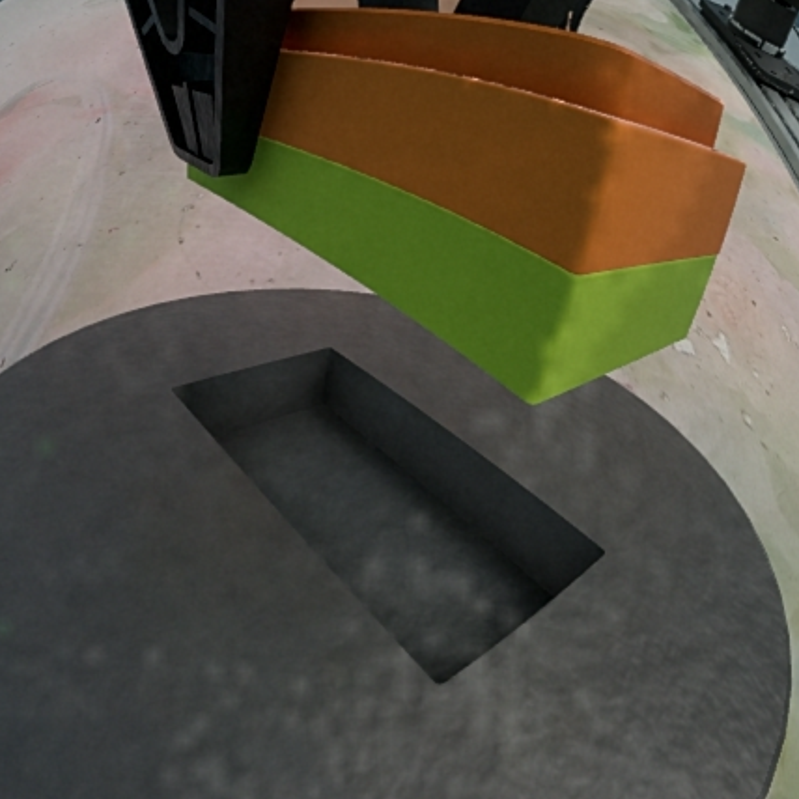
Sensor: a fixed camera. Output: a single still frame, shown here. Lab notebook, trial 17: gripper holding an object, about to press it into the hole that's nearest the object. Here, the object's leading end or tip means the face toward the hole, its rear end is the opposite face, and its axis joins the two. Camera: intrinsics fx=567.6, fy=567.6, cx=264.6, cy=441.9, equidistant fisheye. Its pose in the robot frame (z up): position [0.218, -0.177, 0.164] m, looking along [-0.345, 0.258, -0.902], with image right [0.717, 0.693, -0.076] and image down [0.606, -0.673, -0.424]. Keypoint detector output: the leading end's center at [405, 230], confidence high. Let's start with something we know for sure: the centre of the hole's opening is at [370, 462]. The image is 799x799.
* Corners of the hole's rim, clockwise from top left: [169, 388], [330, 346], [607, 552], [438, 687]
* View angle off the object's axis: 72°
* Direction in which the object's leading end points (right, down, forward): [-0.04, 0.76, 0.65]
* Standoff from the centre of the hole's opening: 36.3 mm
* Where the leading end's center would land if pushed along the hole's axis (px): [366, 469]

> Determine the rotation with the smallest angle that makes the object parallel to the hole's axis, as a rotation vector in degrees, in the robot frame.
[-3, -3, 0]

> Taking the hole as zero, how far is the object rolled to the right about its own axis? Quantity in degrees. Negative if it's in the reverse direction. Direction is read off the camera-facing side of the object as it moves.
-2

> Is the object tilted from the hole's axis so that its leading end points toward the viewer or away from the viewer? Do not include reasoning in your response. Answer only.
Away

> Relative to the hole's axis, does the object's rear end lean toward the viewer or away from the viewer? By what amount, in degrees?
4° toward

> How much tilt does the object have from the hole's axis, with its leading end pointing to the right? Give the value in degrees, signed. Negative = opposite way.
-1

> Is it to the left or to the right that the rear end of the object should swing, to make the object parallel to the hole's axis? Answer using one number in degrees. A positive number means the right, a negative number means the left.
-1

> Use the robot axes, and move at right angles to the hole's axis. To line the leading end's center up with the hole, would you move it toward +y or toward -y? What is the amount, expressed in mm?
1.5 mm +y

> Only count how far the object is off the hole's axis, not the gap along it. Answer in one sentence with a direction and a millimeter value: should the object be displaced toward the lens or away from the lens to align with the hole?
It should be displaced 1.8 mm away from the lens.

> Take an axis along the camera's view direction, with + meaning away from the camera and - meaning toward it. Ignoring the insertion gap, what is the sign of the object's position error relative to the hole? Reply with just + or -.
-

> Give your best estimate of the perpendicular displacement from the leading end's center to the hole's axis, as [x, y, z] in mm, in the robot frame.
[-0.5, 1.5, -0.9]
